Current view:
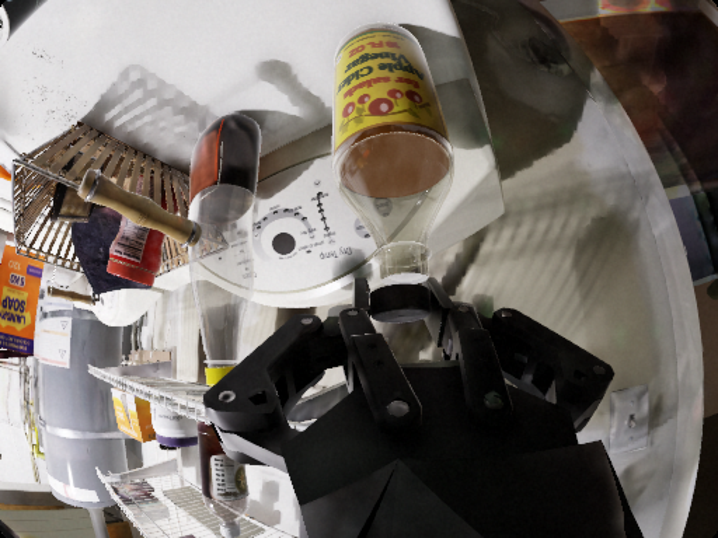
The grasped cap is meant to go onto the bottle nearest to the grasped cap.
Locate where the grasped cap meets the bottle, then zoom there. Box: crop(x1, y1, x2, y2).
crop(330, 210, 480, 360)
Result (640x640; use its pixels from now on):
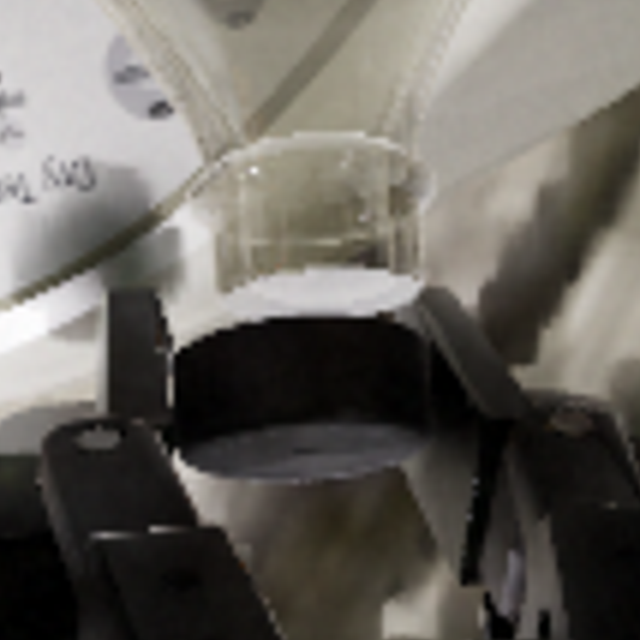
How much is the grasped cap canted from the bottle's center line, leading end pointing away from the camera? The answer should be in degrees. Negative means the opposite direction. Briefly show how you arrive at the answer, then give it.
If it were straight, the grasped cap would be seen about 78° from end-on
It's seen about 72° from end-on
Its tail end leans 78 - 72 = 6° closer to the camera, so its leading end points farther from the camera
=> +6
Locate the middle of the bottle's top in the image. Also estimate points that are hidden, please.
[321, 298]
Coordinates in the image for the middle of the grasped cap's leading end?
[298, 358]
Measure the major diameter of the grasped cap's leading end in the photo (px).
257 px
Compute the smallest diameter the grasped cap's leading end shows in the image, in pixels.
82 px
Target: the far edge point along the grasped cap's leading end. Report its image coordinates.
[302, 395]
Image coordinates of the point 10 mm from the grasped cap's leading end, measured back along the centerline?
[304, 440]
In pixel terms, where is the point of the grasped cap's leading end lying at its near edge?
[294, 313]
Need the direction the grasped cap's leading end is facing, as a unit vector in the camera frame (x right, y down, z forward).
[-0.02, -0.92, 0.40]
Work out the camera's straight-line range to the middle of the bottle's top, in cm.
15.0 cm
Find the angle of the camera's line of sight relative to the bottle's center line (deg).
75°
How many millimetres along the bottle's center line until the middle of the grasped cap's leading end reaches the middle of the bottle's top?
5.8 mm
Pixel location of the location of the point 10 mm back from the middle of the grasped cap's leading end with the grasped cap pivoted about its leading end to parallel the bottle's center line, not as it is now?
[305, 442]
